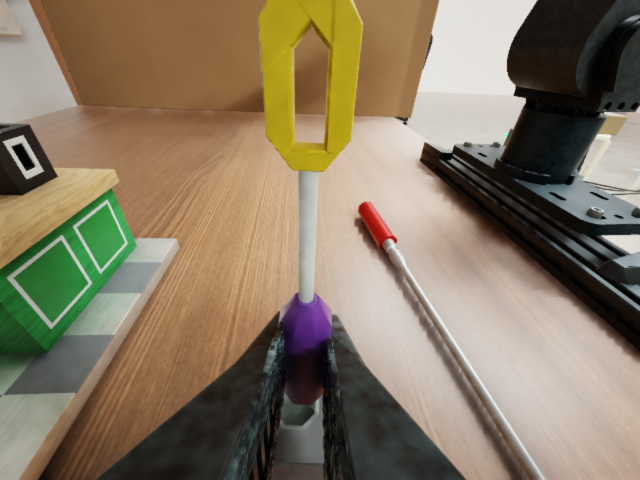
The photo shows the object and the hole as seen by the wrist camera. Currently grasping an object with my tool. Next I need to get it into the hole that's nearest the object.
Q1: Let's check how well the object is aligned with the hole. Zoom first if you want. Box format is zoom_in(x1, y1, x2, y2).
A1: zoom_in(160, 270, 370, 480)
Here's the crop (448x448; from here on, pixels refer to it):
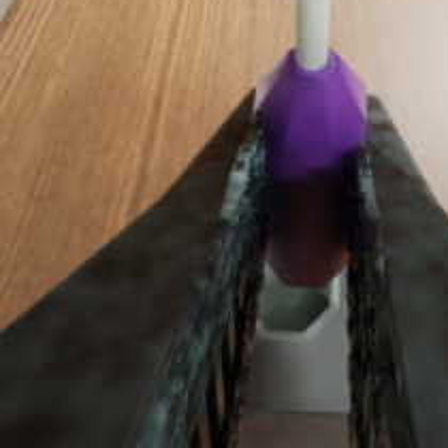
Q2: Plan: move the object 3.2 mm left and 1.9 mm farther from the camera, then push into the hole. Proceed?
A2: Yes. It's already straight, so go ahead.
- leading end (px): (307, 246)
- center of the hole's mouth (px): (289, 282)
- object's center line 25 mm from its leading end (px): (309, 158)
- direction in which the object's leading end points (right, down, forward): [-0.04, 0.83, 0.56]
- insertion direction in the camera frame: [-0.05, 0.81, 0.58]
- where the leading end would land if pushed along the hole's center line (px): (306, 293)
